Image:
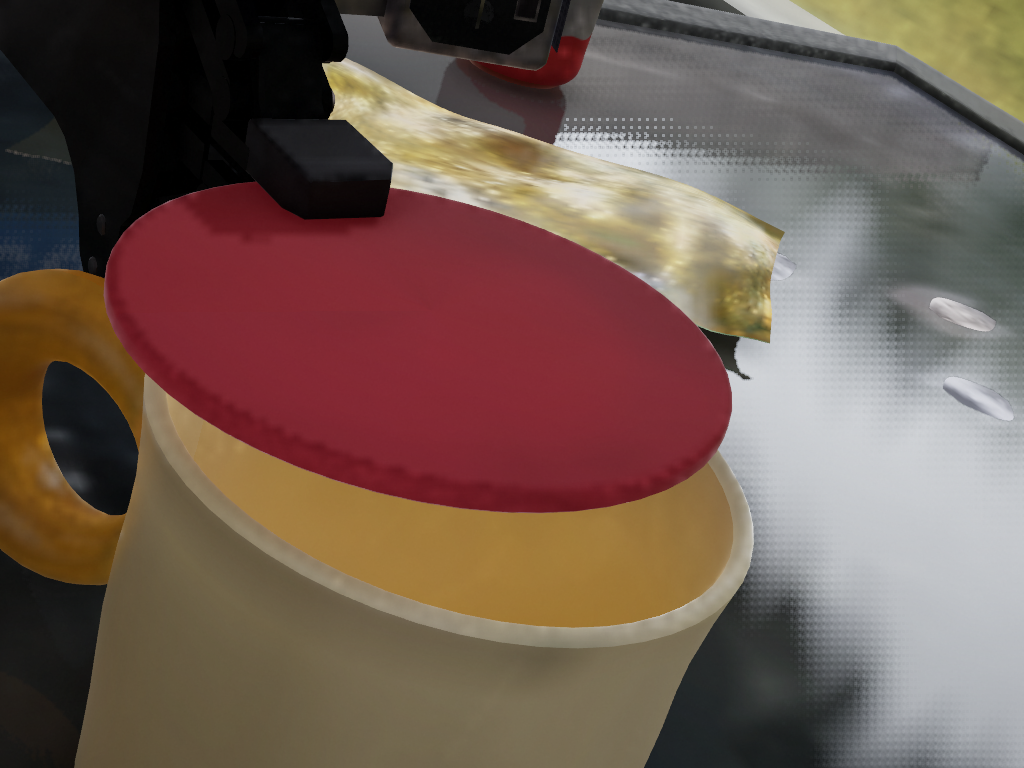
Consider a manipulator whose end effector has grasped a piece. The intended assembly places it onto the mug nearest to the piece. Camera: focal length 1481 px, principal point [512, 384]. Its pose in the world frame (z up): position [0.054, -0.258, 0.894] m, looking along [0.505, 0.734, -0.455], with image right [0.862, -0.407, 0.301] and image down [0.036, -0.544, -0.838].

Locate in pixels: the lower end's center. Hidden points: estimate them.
[425, 331]
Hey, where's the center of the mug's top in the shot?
[462, 429]
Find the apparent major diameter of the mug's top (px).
632 px
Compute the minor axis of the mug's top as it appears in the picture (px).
317 px
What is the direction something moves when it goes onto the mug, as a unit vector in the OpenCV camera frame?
[-0.30, 0.84, 0.45]
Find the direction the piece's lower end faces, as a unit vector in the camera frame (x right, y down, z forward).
[-0.24, 0.85, 0.46]
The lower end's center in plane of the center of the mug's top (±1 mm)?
no
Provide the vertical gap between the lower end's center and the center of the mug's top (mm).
13.9 mm
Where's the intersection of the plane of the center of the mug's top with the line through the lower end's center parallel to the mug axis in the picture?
[399, 412]
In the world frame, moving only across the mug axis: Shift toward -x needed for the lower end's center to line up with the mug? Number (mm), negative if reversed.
-8.7
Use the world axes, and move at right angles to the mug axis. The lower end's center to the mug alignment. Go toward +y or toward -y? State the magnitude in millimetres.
-y, 4.1 mm
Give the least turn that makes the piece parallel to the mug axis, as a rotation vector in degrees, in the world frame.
[2, 3, 0]
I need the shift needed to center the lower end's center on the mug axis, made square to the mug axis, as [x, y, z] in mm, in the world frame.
[8.7, -4.1, 0.0]
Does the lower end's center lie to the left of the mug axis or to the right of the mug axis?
left
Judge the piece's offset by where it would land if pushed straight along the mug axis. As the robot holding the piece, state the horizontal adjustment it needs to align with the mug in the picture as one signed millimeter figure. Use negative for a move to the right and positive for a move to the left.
-9.6 mm
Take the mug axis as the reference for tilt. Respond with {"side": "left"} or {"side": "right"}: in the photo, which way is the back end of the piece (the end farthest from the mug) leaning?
{"side": "left"}
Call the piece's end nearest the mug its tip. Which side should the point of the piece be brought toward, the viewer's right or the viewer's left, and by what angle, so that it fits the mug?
The viewer's left, 3°
